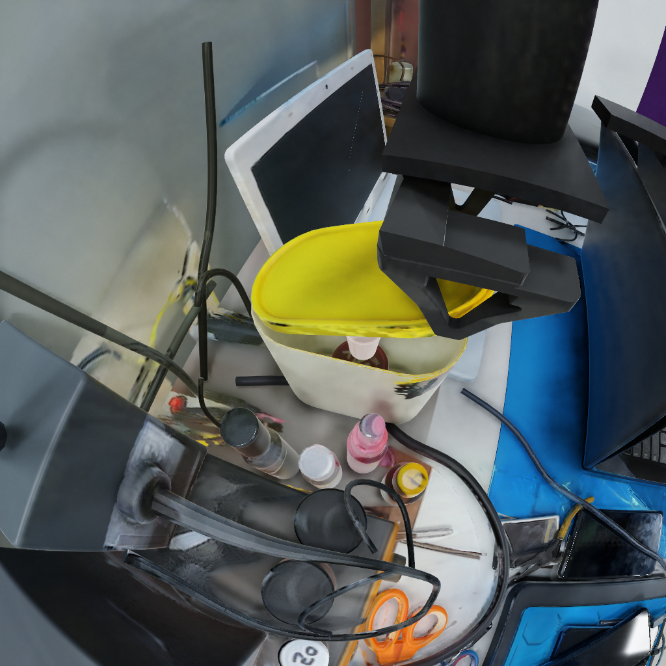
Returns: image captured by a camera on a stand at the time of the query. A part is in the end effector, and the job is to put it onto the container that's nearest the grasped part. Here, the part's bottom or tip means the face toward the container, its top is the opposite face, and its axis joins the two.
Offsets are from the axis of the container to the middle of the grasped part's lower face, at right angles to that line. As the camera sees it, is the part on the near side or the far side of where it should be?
the far side
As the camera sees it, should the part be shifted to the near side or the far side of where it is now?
the near side
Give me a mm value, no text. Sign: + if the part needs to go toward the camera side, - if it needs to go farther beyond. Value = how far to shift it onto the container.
3.8
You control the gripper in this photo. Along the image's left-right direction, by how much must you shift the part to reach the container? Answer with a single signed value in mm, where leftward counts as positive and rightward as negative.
+2.6 mm
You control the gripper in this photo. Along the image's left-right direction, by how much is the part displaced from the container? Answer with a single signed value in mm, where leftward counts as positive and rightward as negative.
-2.6 mm
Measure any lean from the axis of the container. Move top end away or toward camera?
toward
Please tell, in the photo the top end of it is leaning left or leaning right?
left
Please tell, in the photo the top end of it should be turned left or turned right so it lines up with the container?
right
